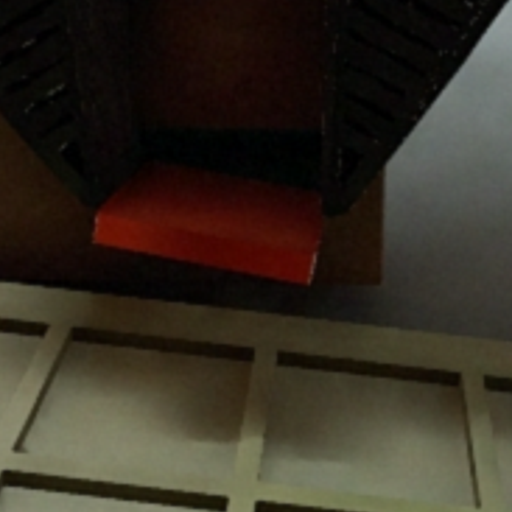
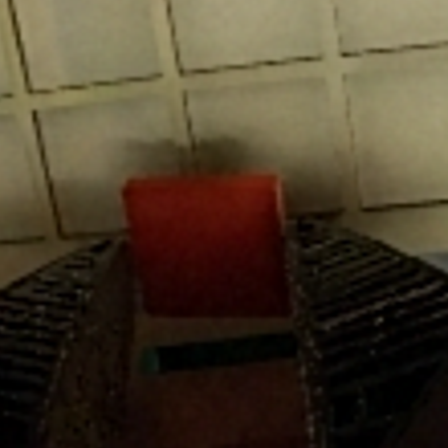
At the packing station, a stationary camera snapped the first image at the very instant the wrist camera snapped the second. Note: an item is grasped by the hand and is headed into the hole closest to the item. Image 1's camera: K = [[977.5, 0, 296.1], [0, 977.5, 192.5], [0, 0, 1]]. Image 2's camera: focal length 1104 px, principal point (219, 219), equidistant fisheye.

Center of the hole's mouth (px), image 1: (225, 161)
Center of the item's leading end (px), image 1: (236, 188)
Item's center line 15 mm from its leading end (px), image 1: (218, 221)
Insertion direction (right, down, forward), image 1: [0.07, -0.44, 0.90]
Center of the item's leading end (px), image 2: (220, 310)
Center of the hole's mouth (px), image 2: (241, 350)
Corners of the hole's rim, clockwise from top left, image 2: (156, 348), (329, 327), (332, 351), (151, 372)
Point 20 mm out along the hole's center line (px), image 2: (224, 243)
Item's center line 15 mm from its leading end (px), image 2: (207, 236)
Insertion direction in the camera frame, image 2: [0.15, 0.93, 0.35]
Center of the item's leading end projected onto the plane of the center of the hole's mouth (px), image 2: (227, 350)
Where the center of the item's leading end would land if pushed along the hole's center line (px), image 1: (243, 165)
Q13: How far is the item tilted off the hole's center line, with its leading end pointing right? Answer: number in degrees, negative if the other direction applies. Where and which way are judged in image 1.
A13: 4.3
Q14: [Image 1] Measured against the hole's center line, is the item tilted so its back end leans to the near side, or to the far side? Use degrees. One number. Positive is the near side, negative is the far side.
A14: 9.2
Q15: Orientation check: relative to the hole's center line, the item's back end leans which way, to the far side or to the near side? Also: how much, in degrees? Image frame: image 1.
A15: Near side, 9.2°
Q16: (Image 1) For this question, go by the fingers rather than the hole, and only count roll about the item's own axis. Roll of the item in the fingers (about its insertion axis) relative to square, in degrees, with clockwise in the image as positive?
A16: 10.0°
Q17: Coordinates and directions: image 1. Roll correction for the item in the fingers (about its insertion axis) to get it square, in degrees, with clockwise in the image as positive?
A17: -10.0°
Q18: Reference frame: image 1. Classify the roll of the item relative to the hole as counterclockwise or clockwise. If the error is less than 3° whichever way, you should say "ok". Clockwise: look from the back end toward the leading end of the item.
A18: Clockwise
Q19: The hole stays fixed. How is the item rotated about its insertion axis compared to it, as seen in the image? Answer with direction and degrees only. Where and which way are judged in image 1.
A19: clockwise 10.4 degrees
